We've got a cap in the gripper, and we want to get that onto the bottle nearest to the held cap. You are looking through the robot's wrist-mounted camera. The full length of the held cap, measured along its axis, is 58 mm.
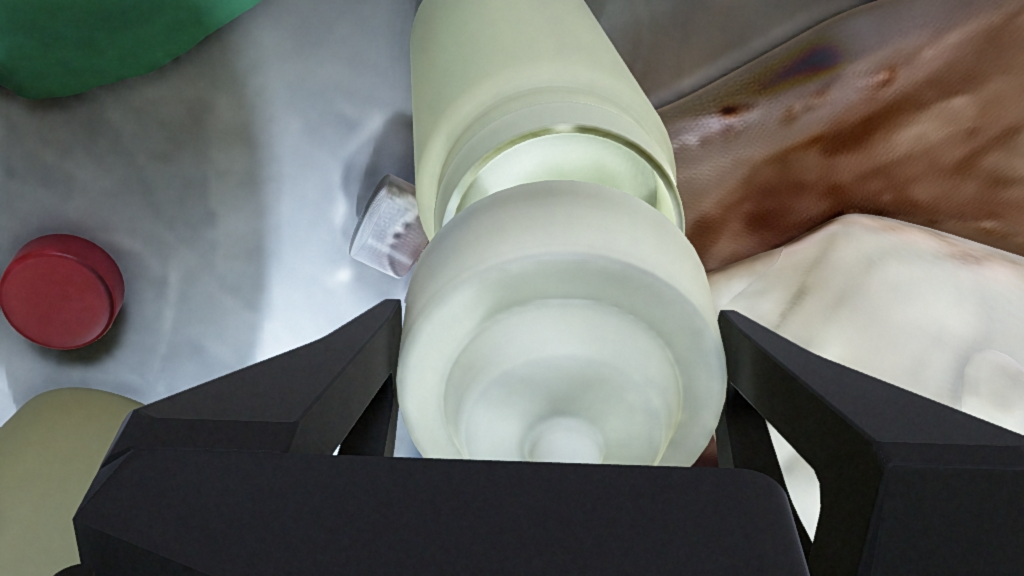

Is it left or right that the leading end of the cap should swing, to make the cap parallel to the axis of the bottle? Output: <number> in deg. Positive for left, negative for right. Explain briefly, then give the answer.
Leading end at (558, 317)
30 mm back along its center line: (562, 420)
If it were straight, that would be at (583, 411)
The difference has a component of 22.2 px left
At about 6.48 px/mm, that's 22.2 / 6.48 = 3.4 mm
Its tail end leans asin(3.4 / 30) = 7° that way, so its leading end points right
Answer: 7

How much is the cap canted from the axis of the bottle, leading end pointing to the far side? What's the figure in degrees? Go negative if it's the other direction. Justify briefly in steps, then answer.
If it were straight, the cap would be seen about 30° from end-on
It's seen about 32° from end-on
Its tail end leans 32 - 30 = 2° to the far side, so its leading end points to the near side
Answer: -2

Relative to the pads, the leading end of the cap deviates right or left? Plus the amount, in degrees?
0°
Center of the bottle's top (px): (563, 242)
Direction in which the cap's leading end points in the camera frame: [0.01, -0.51, 0.86]

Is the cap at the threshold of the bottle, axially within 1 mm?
No
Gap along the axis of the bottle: 28.6 mm
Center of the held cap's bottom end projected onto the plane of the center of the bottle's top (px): (539, 248)
